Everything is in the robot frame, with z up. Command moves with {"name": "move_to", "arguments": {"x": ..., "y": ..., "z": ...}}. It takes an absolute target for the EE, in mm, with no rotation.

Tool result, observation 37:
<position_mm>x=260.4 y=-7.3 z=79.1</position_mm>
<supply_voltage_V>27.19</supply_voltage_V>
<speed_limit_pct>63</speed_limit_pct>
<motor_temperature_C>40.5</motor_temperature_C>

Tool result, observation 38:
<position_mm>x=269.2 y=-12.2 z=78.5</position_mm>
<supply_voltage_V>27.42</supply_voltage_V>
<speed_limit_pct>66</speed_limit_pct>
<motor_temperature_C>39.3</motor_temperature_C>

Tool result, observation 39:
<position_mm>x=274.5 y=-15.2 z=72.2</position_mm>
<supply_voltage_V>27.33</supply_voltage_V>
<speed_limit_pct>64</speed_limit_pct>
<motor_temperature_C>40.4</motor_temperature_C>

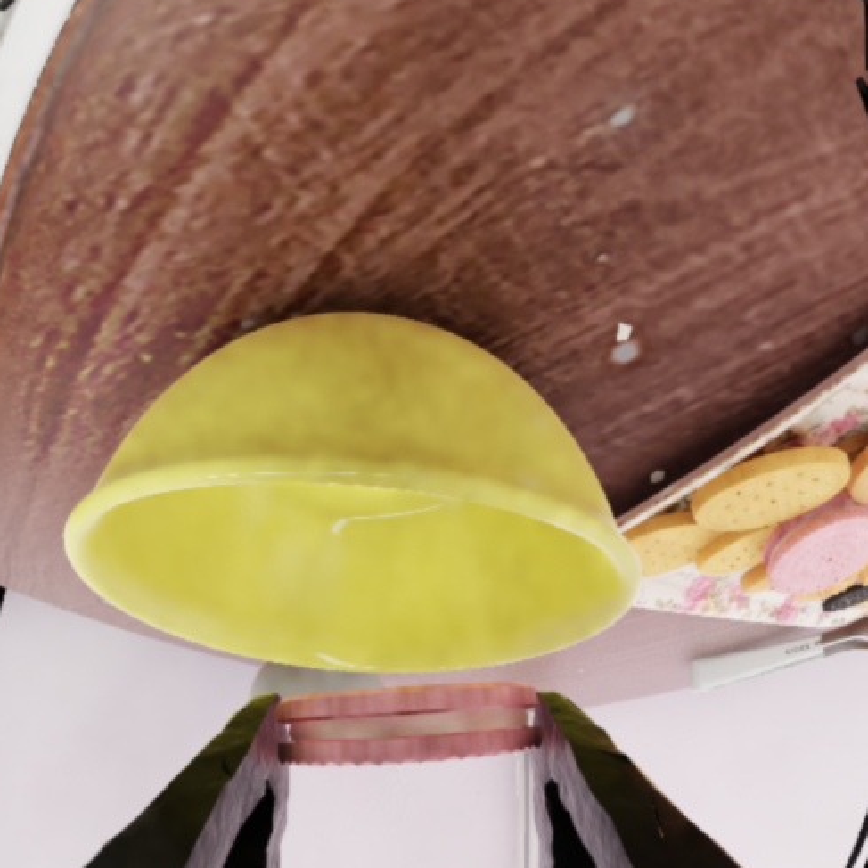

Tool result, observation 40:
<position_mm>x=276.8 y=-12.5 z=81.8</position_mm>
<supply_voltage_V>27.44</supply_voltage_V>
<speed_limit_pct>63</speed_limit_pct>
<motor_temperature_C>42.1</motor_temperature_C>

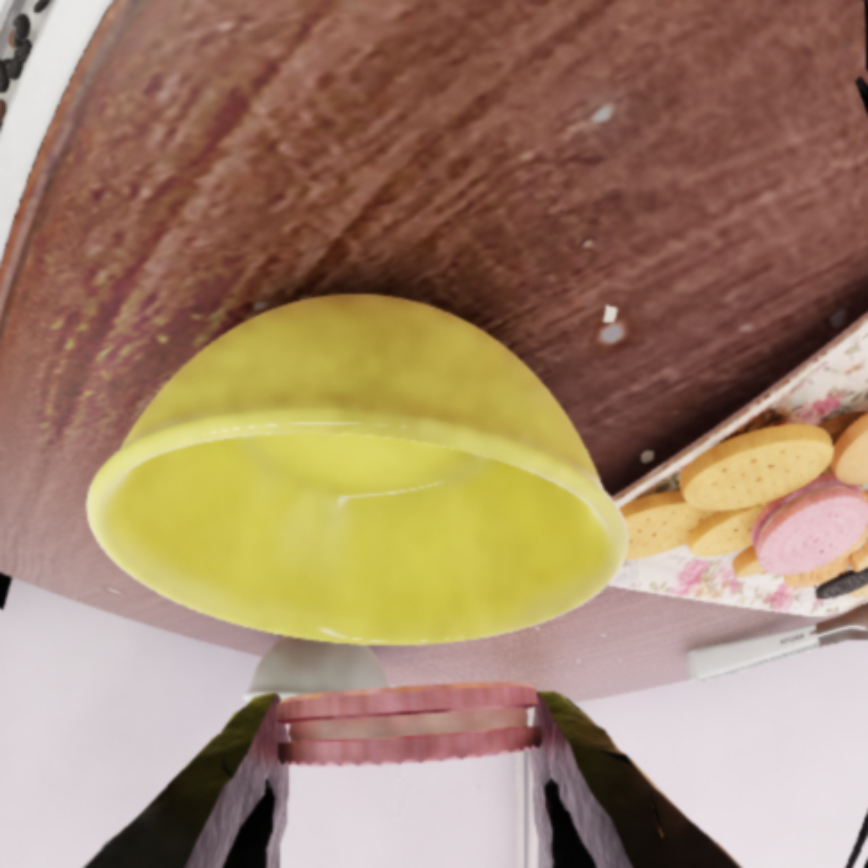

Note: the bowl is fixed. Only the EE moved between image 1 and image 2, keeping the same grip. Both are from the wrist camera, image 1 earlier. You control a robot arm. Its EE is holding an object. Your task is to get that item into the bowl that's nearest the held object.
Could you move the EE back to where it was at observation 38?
{"name": "move_to", "arguments": {"x": 269.2, "y": -12.2, "z": 78.5}}
